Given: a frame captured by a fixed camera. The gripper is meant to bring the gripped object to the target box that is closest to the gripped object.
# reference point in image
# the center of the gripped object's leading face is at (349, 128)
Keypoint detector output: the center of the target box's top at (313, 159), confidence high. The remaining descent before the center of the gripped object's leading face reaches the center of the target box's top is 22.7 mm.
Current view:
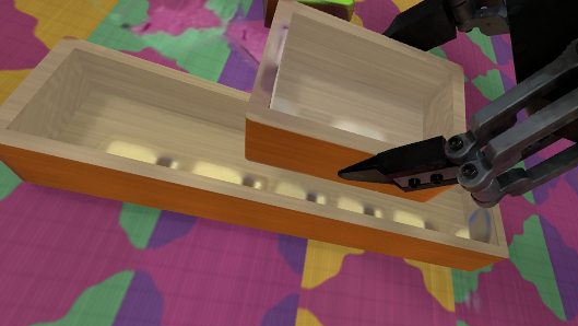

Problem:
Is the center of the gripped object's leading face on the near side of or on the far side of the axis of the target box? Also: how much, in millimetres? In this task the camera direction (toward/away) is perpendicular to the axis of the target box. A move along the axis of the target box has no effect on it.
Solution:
far side, 16.6 mm
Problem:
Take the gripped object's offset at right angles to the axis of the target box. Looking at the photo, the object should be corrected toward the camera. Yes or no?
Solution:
Yes
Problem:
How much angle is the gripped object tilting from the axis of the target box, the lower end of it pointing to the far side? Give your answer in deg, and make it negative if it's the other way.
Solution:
8
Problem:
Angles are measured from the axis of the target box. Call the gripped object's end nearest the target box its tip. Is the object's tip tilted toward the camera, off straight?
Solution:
No.
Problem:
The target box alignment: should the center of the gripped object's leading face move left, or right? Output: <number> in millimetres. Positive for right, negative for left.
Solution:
-11.2
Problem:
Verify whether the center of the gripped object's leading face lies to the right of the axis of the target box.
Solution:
yes
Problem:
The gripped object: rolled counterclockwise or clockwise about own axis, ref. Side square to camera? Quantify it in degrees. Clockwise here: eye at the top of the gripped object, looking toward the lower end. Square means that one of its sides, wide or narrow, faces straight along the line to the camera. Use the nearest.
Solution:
counterclockwise, 19 degrees
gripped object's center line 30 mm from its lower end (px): (367, 98)
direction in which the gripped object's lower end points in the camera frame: [-0.32, 0.32, 0.89]
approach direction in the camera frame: [-0.35, 0.45, 0.82]
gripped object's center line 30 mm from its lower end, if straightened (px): (369, 92)
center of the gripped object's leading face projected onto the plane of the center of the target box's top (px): (337, 149)
